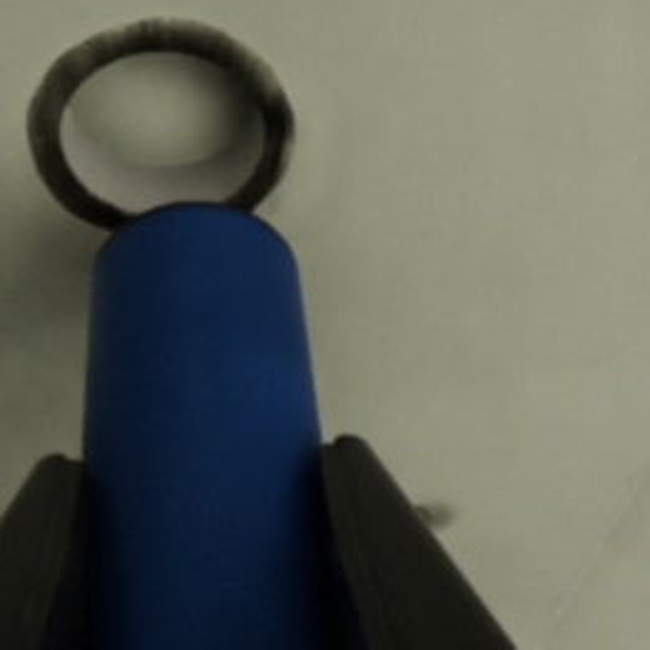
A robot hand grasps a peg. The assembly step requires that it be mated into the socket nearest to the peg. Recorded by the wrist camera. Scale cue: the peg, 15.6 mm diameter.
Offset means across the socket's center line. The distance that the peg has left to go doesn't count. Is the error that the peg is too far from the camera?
Yes
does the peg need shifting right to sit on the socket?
no
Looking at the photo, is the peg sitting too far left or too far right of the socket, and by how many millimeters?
Too far right, 2.4 mm
